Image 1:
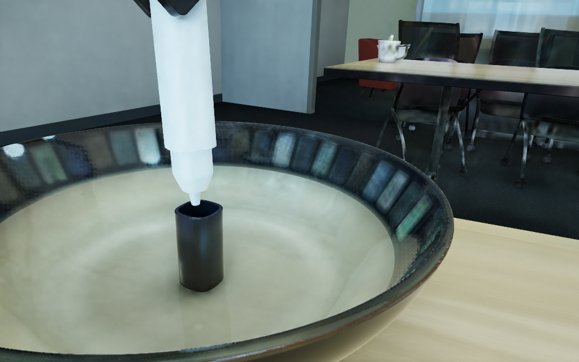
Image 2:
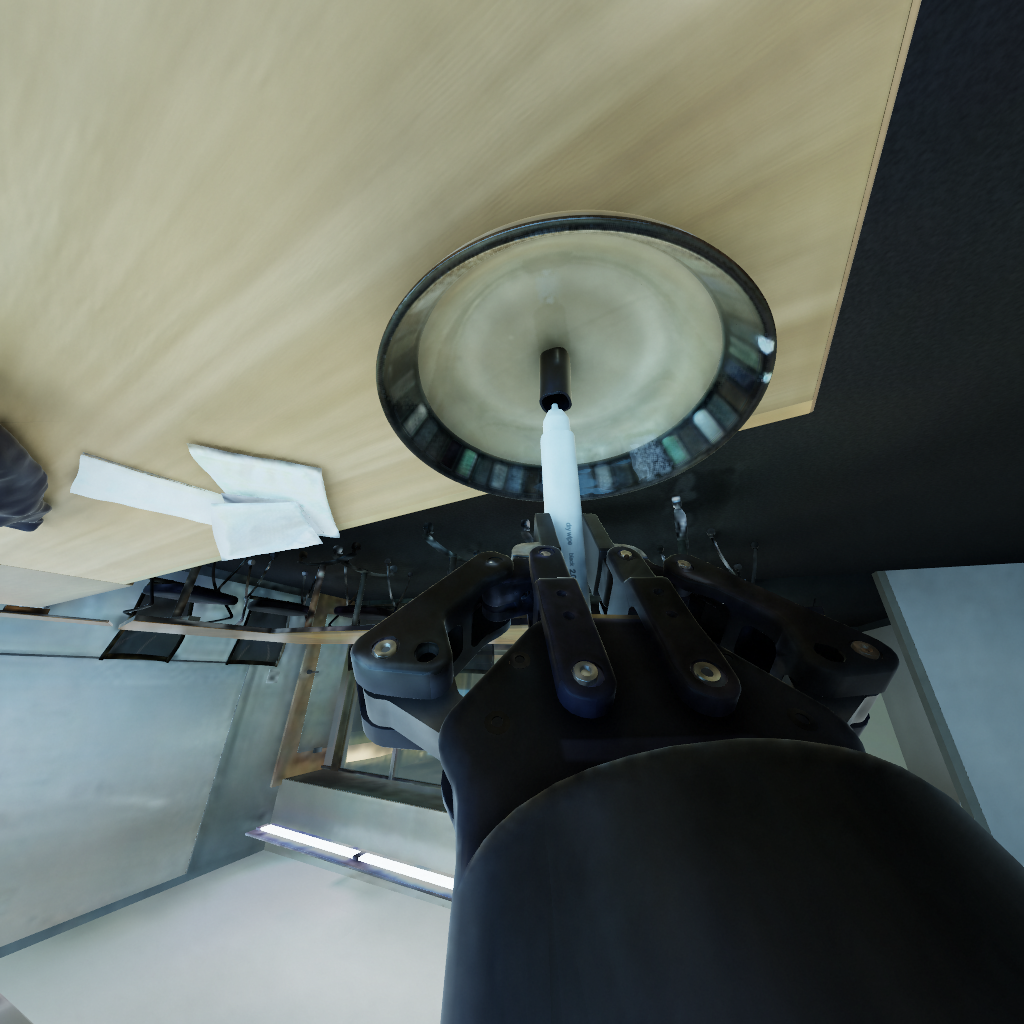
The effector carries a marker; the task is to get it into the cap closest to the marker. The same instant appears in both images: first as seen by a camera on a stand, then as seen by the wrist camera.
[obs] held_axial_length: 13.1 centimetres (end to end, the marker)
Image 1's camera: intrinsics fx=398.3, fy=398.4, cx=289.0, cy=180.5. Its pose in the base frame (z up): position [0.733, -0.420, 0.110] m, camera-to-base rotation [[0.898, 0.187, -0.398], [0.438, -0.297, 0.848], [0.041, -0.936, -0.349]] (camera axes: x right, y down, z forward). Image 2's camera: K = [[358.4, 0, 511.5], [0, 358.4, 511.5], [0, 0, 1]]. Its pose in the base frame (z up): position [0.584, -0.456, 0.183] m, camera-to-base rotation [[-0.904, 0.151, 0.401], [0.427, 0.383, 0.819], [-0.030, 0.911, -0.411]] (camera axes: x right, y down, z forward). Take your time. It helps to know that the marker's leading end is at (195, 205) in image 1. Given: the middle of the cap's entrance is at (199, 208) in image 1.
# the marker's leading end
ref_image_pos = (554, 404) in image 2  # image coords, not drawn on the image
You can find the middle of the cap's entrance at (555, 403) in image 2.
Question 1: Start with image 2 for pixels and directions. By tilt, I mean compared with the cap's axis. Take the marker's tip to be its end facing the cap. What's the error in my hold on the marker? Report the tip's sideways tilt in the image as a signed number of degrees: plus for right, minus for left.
-2°

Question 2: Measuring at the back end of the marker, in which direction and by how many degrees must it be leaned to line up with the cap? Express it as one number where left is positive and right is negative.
+2°

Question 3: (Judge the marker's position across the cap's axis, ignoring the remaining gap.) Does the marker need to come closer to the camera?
No.

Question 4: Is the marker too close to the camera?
Yes.
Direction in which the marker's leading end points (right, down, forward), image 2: [-0.01, -0.90, 0.43]

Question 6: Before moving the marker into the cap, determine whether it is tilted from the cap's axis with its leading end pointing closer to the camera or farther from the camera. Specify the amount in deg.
Farther, 1°
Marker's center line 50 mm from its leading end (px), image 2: (560, 479)
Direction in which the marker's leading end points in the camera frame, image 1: [0.00, 0.94, 0.33]
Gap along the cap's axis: 2.4 mm
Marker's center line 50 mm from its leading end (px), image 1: (185, 80)
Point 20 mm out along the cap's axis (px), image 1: (197, 163)
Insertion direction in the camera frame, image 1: [-0.04, 0.94, 0.35]
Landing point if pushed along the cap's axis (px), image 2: (554, 401)
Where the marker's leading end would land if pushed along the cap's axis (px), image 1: (196, 210)
